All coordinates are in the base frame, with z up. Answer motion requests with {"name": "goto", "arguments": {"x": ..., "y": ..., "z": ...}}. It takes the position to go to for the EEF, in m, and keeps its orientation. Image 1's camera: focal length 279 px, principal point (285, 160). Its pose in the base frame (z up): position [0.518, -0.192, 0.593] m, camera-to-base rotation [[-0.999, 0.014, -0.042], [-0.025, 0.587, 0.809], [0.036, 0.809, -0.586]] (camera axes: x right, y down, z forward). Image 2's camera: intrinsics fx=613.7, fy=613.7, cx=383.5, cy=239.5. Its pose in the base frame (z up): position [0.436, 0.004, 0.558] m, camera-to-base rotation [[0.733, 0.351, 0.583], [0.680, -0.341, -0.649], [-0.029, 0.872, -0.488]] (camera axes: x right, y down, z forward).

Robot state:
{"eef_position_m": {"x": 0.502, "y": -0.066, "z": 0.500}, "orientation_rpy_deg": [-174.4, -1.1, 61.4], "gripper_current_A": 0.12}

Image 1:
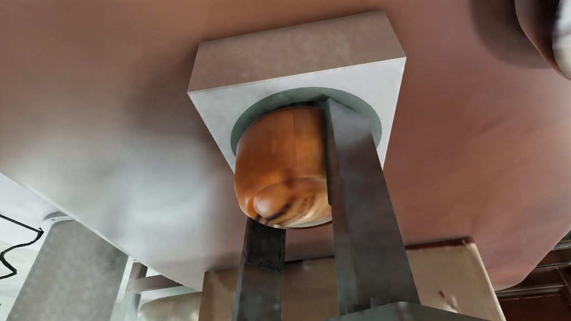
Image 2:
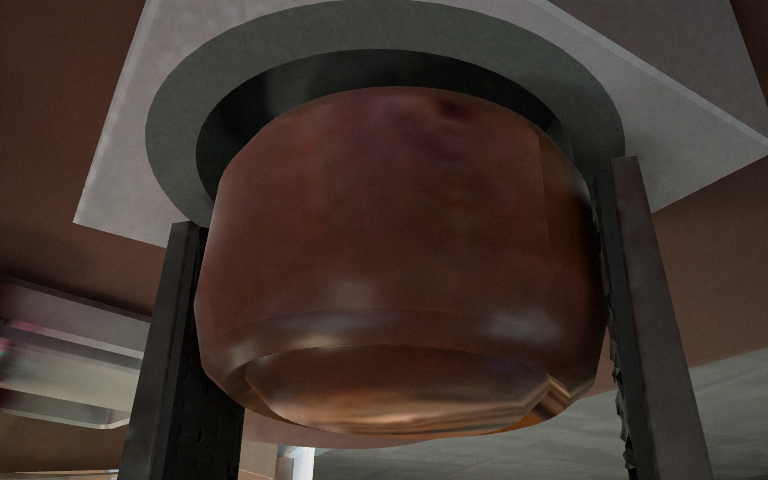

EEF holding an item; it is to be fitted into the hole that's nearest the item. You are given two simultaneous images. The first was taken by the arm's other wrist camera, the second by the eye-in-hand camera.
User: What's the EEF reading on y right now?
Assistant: -0.066 m
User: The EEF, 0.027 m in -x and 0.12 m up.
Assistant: {"name": "goto", "arguments": {"x": 0.475, "y": -0.066, "z": 0.620}}
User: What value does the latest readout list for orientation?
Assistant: [-174.4, -1.1, 61.4]
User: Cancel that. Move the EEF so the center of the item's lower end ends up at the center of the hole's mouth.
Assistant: {"name": "goto", "arguments": {"x": 0.497, "y": -0.066, "z": 0.499}}
